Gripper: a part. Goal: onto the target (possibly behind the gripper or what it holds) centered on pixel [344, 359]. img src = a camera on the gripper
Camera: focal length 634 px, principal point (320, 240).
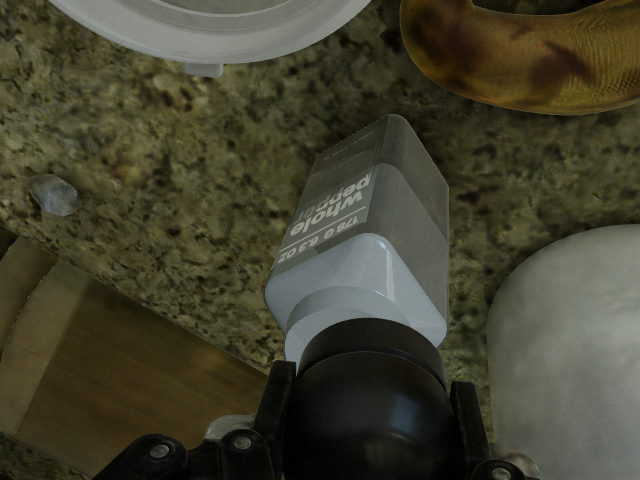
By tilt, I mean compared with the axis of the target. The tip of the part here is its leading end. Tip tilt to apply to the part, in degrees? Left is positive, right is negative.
-3°

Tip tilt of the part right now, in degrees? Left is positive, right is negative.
+3°

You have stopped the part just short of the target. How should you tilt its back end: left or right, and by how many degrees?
Left, 3°

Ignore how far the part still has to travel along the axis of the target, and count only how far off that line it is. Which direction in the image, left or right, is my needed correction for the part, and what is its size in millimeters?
Left, 9 mm

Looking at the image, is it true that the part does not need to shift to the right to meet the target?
Yes

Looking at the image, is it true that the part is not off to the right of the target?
No
